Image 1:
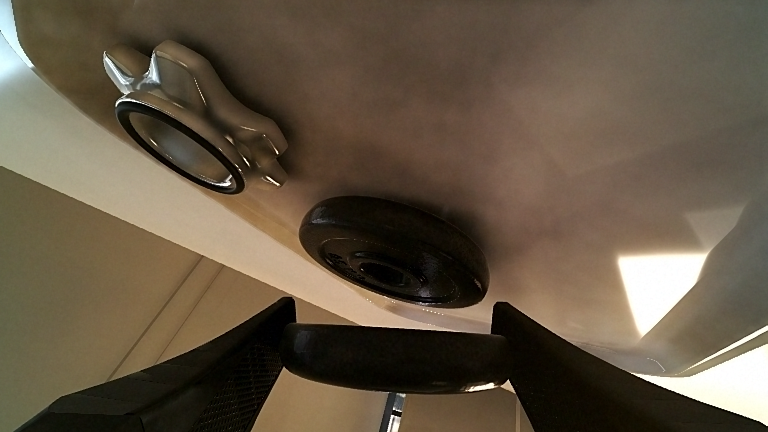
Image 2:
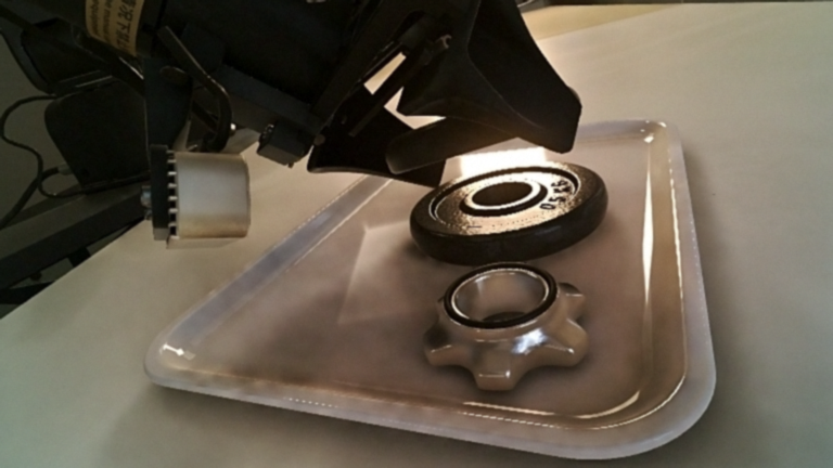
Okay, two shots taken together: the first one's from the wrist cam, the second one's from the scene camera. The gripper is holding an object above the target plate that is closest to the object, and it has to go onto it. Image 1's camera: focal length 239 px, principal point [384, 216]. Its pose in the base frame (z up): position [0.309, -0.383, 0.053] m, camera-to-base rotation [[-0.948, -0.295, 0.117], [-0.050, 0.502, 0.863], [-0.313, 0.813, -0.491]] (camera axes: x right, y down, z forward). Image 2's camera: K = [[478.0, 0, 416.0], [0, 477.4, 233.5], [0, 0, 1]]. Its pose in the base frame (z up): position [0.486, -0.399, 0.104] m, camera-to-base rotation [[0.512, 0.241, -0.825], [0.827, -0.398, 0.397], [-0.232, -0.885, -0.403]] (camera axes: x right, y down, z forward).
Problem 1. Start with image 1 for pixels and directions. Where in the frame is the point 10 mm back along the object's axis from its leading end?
[392, 354]
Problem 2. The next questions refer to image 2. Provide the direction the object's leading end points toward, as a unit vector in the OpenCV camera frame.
[0.29, 0.95, 0.14]
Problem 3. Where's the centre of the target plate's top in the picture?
[502, 192]
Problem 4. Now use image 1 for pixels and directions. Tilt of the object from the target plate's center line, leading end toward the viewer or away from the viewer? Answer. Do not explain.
Toward
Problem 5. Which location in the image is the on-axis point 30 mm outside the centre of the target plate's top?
[361, 341]
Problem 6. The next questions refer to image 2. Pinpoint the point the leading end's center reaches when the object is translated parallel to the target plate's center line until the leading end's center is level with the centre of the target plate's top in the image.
[491, 186]
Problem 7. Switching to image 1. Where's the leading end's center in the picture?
[393, 329]
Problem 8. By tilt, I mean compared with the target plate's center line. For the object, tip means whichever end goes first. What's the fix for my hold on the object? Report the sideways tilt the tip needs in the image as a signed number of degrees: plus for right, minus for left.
15°
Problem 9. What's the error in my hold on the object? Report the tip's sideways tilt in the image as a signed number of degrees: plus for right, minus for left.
-15°
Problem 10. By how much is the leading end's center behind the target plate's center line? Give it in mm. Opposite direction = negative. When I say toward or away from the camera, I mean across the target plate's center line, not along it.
3
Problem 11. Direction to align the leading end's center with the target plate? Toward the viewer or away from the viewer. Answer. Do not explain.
Toward
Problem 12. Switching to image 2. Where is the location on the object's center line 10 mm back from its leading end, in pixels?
[478, 127]
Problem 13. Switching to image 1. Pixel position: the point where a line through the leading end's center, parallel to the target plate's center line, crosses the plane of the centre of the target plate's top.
[405, 285]
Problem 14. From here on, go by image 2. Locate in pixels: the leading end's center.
[484, 147]
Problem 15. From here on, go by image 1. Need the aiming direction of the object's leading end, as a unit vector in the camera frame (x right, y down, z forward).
[0.05, -0.90, 0.43]
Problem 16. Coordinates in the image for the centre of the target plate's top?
[383, 276]
